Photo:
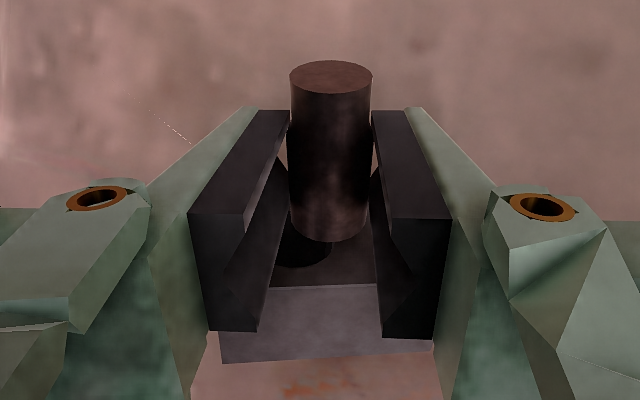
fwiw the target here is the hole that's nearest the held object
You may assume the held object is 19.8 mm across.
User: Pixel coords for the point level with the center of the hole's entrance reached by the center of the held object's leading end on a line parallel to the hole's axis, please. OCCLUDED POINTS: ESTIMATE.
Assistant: (325, 240)
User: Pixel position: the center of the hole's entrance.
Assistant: (293, 237)
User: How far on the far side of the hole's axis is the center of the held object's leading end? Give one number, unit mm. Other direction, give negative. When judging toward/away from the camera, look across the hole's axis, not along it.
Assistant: -0.5
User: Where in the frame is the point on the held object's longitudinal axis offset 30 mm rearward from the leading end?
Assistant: (330, 111)
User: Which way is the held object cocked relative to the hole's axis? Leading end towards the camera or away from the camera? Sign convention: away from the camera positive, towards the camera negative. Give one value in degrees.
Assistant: +3
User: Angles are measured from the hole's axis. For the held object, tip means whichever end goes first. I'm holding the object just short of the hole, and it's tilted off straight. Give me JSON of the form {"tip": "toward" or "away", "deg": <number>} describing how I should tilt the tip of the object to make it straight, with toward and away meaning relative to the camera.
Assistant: {"tip": "toward", "deg": 3}
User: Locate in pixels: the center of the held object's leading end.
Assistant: (328, 215)
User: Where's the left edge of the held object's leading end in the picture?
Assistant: (290, 214)
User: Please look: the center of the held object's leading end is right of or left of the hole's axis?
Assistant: Right
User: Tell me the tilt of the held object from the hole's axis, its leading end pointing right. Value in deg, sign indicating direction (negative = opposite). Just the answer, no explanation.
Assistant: +4
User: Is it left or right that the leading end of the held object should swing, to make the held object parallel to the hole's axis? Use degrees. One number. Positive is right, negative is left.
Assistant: -4
